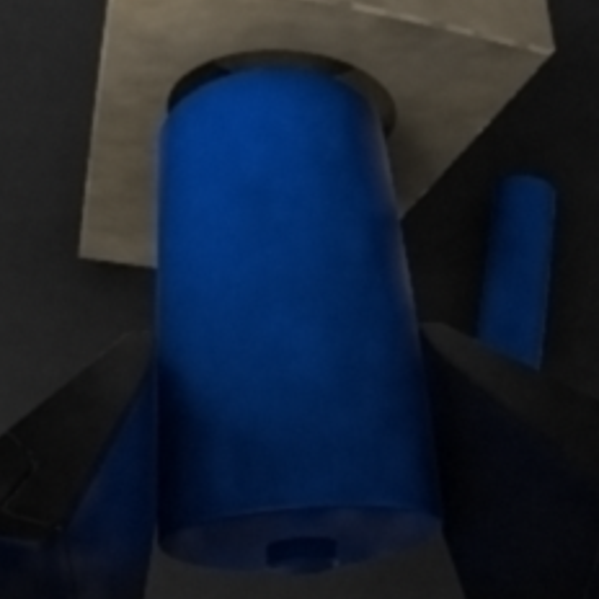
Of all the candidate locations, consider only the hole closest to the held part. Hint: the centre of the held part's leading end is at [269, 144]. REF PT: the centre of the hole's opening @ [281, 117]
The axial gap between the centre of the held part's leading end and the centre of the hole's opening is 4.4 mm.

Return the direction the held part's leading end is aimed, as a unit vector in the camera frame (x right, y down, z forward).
[-0.02, -0.86, 0.52]
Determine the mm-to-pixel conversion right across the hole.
6.7
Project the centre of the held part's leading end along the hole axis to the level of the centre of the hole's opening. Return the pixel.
[270, 118]
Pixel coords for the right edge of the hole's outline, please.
[396, 124]
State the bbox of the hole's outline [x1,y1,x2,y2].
[166, 50, 396, 171]
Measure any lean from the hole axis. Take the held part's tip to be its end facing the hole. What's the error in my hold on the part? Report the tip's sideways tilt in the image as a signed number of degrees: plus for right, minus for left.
-7°
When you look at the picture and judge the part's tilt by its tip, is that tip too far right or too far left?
The tip is too far left.
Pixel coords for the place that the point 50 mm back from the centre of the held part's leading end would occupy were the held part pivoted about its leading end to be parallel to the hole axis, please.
[247, 490]
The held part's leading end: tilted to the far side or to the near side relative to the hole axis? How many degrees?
far side, 10°
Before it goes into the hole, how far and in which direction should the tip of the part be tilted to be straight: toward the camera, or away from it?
10° toward the camera
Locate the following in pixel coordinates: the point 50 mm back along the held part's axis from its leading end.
[296, 477]
